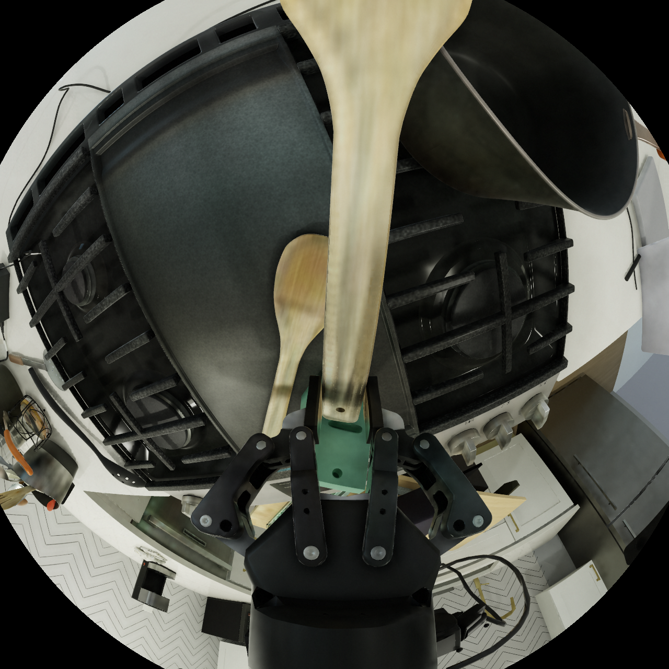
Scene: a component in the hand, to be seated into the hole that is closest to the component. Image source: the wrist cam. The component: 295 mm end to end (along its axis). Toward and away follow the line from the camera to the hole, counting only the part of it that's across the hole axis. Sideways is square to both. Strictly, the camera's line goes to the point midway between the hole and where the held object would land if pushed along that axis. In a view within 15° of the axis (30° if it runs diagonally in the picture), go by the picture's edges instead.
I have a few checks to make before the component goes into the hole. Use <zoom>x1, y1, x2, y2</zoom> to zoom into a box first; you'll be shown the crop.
<zoom>280, 300, 420, 440</zoom>
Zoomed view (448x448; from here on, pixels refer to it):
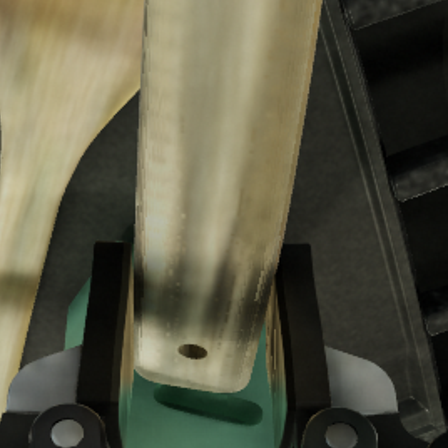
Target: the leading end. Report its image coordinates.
[190, 377]
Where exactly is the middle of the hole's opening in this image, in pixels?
[208, 404]
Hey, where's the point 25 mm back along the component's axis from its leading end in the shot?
[195, 327]
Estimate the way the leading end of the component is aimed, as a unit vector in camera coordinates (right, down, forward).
[-0.02, 0.68, 0.73]
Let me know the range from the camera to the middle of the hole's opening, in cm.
20.6 cm
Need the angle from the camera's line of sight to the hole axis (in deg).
29°
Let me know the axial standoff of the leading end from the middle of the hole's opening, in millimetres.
12.2 mm
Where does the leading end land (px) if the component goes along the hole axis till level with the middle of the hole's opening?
[179, 399]
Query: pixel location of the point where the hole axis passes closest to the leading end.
[221, 382]
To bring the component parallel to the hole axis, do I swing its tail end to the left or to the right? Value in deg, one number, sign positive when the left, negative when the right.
-8
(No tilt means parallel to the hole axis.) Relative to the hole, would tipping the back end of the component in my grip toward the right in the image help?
Yes
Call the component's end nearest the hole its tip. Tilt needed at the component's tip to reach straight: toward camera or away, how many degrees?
Toward, 8°
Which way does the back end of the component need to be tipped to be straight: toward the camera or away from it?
The back end needs to be tipped away from the camera.
